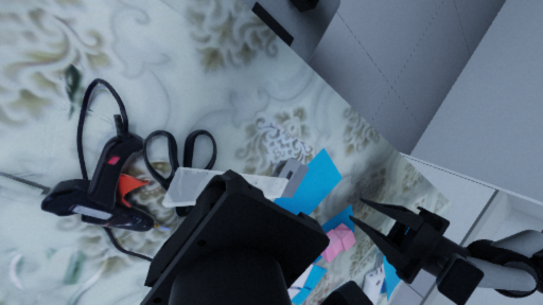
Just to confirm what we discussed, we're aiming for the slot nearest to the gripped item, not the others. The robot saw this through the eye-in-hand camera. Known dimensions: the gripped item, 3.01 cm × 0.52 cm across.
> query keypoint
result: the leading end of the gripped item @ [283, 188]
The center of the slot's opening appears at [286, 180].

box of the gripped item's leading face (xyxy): [277, 178, 289, 197]
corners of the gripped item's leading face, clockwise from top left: [286, 178], [289, 179], [280, 197], [277, 196]
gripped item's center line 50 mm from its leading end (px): [267, 187]
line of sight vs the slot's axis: 27°
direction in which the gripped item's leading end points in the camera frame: [0.46, 0.15, 0.87]
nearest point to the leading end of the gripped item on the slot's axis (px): [285, 180]
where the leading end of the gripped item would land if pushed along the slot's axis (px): [283, 188]
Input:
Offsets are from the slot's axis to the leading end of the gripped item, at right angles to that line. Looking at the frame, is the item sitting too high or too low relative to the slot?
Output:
Too low
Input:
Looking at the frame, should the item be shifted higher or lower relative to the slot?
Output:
Higher
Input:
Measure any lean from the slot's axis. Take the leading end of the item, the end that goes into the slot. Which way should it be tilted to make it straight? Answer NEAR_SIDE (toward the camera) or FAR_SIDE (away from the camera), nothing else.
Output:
NEAR_SIDE
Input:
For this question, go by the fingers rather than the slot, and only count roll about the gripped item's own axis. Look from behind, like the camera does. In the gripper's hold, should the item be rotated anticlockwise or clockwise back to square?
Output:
It should be rotated clockwise by 13 degrees.
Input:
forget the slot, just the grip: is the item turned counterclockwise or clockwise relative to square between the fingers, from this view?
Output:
counterclockwise
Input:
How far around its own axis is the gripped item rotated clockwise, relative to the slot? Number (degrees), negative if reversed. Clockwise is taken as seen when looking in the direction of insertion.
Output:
-3
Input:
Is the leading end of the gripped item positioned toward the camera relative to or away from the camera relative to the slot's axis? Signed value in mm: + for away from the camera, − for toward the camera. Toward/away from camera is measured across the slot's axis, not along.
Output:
2
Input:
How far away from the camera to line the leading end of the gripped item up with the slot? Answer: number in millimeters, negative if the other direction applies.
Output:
-2
